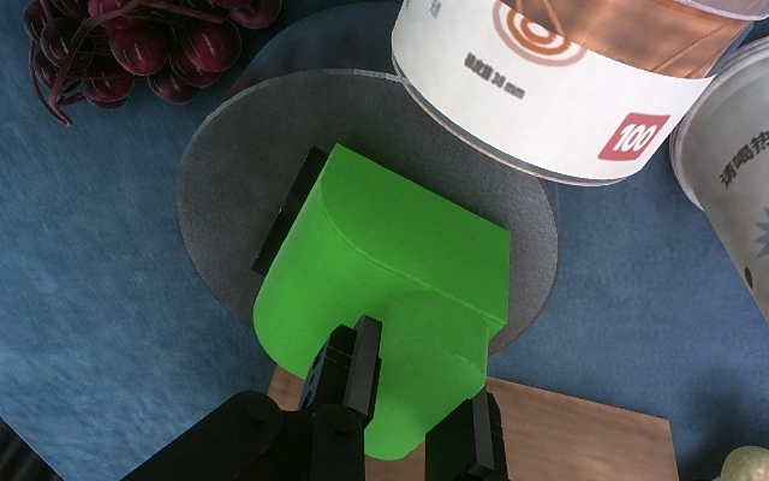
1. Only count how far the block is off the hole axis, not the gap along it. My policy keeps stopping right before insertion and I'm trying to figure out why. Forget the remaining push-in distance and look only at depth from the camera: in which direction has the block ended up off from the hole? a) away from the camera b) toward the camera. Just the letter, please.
b
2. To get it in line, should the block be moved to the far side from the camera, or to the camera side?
To the far side from the camera, 7 mm.
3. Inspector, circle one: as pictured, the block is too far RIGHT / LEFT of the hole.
Right
